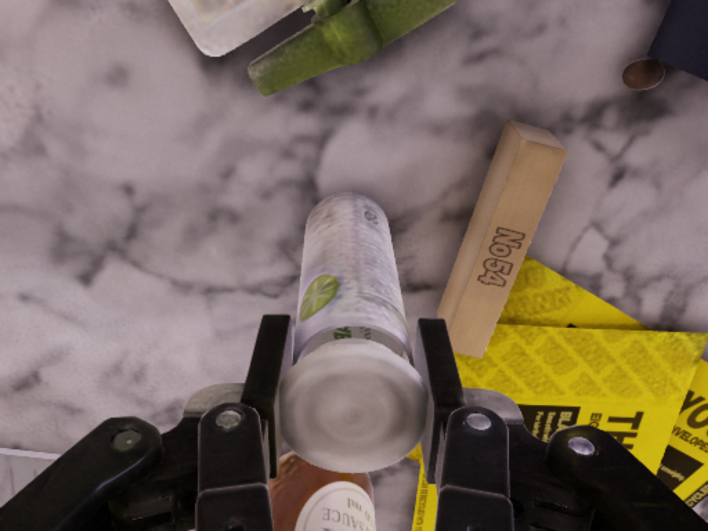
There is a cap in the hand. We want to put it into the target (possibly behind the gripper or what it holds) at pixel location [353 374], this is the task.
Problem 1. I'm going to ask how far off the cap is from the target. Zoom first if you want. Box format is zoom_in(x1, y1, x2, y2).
zoom_in(280, 310, 470, 500)
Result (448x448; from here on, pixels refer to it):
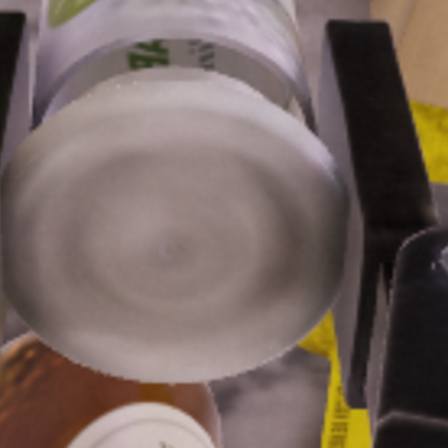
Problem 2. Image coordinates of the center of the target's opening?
(173, 151)
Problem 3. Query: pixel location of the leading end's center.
(171, 180)
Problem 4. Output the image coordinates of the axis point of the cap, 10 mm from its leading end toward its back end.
(171, 244)
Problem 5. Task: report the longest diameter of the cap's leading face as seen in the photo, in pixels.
269 px
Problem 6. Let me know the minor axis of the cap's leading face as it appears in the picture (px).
218 px
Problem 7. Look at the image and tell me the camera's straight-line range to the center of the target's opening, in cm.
15.9 cm
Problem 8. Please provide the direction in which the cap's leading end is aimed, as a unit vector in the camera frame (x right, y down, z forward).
[0.00, -0.45, 0.89]
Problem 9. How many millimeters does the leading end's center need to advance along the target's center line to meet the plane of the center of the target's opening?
2.7 mm
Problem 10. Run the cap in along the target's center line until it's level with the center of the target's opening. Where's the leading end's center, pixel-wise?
(171, 163)
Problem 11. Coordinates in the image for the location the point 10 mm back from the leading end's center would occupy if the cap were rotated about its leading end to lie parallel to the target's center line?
(173, 246)
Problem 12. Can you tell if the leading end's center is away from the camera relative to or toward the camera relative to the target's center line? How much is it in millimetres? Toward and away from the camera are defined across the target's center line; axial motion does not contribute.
away, 1.5 mm
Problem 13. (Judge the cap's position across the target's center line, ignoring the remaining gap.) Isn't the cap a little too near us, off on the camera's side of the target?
No
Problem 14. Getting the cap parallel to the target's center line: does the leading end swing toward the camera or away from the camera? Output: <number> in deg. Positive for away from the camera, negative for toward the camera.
-2
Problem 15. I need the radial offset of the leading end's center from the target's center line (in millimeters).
1.6 mm
